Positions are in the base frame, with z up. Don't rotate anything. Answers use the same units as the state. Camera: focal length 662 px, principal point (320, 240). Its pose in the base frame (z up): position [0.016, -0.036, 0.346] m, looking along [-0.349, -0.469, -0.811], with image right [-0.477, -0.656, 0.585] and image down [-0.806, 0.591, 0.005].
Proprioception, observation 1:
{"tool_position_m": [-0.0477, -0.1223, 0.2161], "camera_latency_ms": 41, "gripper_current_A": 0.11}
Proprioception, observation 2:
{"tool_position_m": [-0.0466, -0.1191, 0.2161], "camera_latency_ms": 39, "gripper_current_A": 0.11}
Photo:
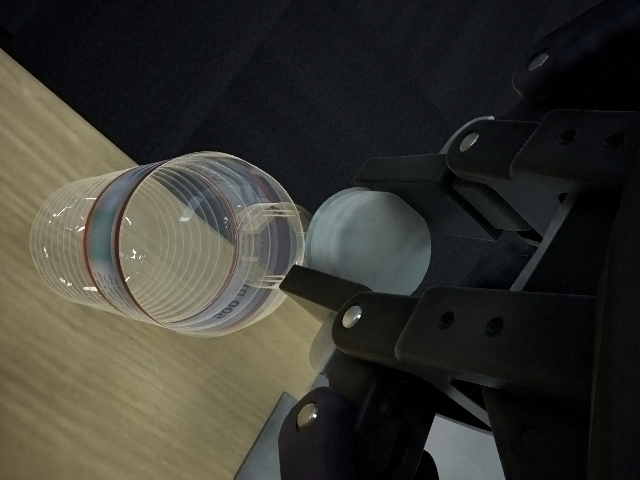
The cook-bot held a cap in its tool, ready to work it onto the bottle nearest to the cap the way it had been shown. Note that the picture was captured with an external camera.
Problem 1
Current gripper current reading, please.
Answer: 0.11 A
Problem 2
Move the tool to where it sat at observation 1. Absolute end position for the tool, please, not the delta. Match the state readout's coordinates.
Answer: [-0.0477, -0.1223, 0.2161]
